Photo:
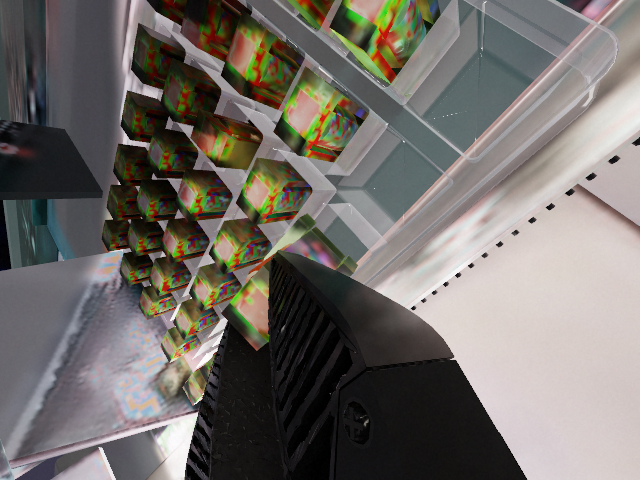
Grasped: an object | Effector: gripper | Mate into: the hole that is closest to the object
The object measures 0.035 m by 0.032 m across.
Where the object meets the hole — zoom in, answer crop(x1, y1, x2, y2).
crop(160, 80, 440, 360)
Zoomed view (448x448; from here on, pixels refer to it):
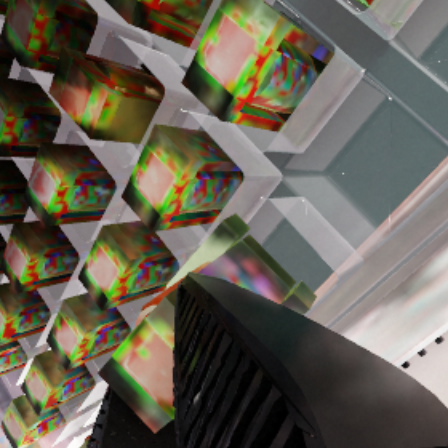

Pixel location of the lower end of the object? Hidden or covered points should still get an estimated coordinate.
[250, 279]

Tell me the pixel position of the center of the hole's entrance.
[265, 273]

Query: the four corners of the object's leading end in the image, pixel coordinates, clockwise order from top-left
[240, 220], [309, 290], [258, 333], [196, 269]

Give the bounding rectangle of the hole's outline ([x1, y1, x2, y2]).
[203, 192, 343, 349]

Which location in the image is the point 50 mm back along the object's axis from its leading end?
[164, 365]

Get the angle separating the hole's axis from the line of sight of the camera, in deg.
33.7°

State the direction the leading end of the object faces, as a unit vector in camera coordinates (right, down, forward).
[0.36, -0.33, 0.87]

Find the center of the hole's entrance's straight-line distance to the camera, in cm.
13.9 cm

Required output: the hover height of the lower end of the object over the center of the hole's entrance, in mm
11 mm

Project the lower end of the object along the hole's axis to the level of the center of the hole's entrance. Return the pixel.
[266, 273]

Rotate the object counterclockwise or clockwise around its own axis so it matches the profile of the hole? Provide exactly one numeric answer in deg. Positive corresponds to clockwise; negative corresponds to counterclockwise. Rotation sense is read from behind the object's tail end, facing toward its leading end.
-3.7

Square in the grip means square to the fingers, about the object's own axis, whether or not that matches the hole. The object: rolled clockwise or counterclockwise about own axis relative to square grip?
clockwise

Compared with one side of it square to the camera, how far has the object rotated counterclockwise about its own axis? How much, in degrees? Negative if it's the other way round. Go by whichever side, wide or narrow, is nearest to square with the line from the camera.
-1.0

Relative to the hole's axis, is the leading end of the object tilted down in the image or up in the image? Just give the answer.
up

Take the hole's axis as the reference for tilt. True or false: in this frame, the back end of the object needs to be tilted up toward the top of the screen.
True

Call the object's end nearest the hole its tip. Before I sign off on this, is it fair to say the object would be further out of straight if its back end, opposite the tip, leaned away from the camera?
No

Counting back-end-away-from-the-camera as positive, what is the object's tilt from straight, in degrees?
-6.0 degrees

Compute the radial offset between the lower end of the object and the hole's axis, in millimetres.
0 mm
